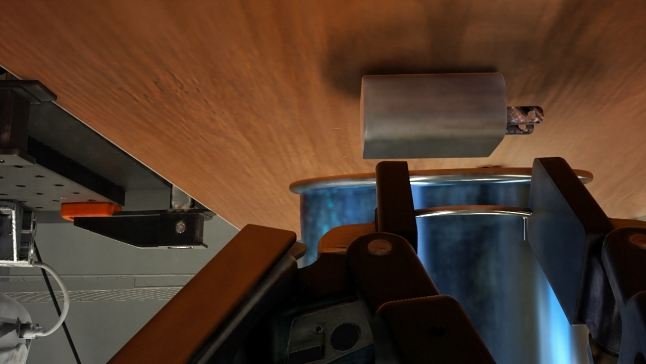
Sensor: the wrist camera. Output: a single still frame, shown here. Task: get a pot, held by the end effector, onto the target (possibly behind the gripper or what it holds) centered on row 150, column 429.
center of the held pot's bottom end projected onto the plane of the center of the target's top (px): [433, 140]
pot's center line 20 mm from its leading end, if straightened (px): [438, 239]
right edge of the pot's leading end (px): [591, 173]
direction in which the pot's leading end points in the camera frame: [-0.03, -1.00, 0.06]
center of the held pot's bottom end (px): [435, 179]

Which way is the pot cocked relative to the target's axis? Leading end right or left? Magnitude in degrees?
1° right

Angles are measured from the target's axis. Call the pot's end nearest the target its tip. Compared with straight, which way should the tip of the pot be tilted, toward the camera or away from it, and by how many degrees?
Away from the camera, 9°

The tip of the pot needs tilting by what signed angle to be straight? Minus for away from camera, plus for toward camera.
-9°

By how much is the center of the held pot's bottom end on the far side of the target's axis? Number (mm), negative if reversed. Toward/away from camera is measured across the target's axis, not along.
-12

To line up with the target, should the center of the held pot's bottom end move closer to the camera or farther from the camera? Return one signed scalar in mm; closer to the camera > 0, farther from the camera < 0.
-12
